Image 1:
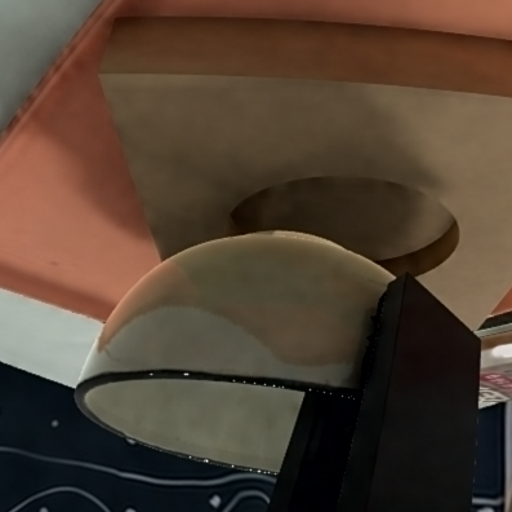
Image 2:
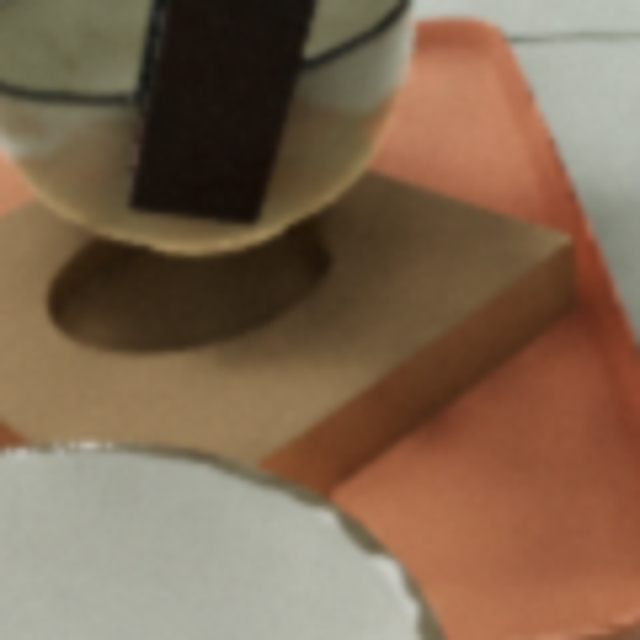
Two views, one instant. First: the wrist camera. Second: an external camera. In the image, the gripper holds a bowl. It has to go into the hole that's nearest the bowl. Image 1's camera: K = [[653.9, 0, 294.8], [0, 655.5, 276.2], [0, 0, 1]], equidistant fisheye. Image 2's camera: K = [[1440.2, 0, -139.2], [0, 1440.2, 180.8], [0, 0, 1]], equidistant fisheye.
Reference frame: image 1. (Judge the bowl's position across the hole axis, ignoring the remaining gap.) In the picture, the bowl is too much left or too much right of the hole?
Too much left
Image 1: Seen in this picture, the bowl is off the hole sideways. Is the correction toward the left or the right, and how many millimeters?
Toward the right, 16 mm
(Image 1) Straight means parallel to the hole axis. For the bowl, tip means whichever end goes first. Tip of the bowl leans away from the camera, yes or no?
Yes
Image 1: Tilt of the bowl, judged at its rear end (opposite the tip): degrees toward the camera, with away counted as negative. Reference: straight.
3°
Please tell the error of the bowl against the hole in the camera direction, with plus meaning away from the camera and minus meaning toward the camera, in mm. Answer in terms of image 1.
+6 mm
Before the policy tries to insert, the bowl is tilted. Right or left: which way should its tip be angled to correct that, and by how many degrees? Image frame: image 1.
Left, 4 degrees
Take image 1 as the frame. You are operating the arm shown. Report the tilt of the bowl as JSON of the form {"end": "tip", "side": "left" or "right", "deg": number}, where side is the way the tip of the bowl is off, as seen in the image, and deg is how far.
{"end": "tip", "side": "right", "deg": 4}
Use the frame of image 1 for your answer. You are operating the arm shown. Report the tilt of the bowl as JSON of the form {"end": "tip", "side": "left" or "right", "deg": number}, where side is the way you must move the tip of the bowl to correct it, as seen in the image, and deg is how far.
{"end": "tip", "side": "left", "deg": 4}
